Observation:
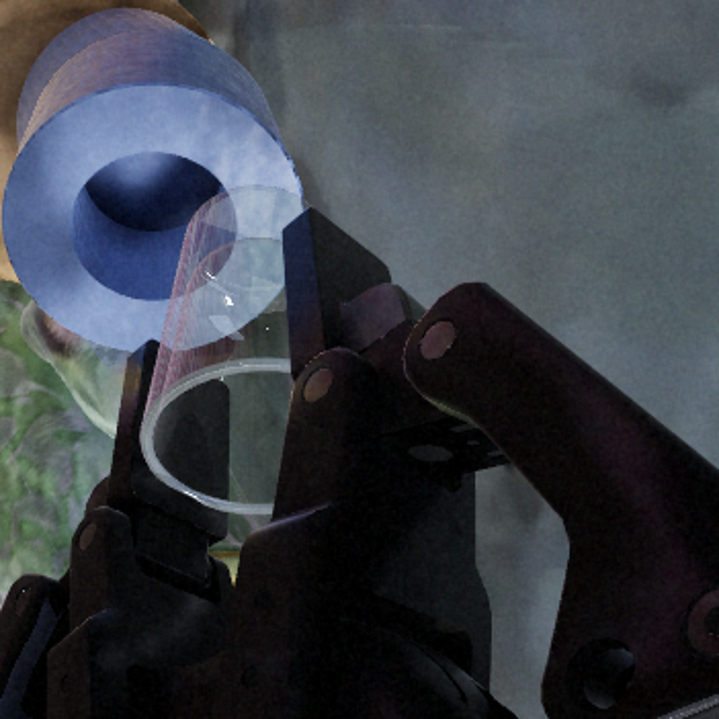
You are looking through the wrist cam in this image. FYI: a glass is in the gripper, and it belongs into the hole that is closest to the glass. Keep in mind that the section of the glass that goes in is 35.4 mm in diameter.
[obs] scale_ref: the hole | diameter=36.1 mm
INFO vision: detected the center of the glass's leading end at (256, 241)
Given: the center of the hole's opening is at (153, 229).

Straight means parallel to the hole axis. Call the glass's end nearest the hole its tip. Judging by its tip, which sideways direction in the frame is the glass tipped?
Right
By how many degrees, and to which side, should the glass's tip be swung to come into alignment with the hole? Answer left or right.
7 degrees, left
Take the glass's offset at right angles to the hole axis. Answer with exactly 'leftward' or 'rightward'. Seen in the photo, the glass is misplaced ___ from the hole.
rightward
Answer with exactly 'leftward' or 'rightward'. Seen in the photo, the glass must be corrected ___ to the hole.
leftward
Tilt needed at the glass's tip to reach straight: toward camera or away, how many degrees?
Away, 7°
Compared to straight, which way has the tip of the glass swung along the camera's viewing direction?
Toward the camera
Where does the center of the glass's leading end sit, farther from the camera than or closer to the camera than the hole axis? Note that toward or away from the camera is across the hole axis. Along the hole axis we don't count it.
farther
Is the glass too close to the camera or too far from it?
Too far
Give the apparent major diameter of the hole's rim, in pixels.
167 px
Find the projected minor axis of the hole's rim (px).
148 px
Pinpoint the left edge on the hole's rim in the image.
(71, 240)
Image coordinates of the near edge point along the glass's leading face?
(249, 181)
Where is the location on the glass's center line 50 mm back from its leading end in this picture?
(260, 419)
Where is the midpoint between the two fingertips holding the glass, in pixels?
(253, 308)
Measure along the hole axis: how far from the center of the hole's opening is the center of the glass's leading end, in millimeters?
5.2 mm
